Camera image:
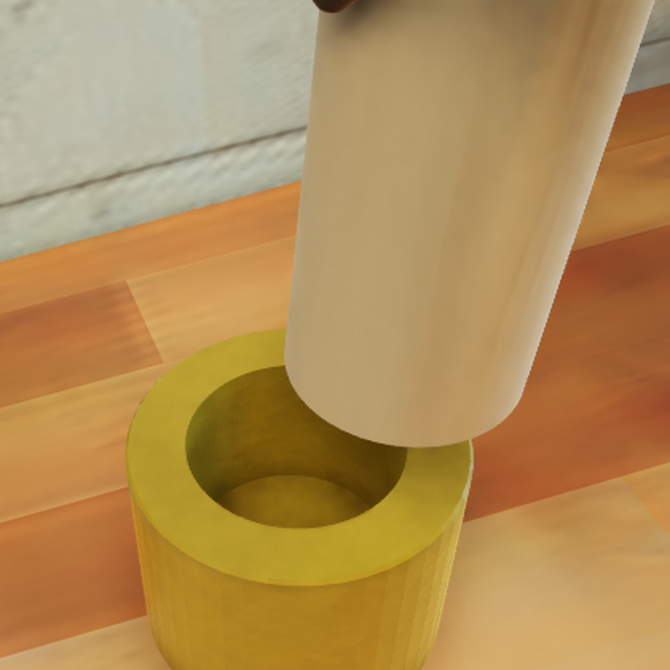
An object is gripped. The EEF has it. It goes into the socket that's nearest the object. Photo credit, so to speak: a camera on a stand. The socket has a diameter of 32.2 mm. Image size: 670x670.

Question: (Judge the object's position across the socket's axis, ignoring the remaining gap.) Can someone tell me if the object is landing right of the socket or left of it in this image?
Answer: It's landing right of it.
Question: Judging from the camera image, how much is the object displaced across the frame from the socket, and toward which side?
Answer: 13 mm toward the right
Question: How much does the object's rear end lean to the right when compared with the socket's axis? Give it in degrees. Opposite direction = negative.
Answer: 3.3
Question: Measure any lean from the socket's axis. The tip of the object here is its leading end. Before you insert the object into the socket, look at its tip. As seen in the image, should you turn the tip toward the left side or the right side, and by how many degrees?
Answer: The right side, 3.3 degrees
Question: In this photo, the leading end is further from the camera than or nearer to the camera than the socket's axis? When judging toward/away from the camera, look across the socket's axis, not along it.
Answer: nearer
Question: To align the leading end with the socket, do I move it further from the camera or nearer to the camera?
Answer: further
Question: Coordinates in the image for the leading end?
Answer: [402, 362]
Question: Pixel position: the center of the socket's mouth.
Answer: [294, 441]
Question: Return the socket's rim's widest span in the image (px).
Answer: 222
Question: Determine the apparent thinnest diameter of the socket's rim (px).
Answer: 162
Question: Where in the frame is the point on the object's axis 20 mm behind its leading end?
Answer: [429, 232]
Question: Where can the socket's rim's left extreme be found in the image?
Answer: [186, 433]
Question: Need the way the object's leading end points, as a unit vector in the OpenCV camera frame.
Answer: [0.07, 0.66, 0.75]
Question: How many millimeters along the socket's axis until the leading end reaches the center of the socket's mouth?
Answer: 23 mm
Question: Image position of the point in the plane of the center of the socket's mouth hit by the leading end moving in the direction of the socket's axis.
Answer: [386, 481]
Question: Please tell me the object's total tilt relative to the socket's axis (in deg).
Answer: 3.4
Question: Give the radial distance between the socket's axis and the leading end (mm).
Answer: 15
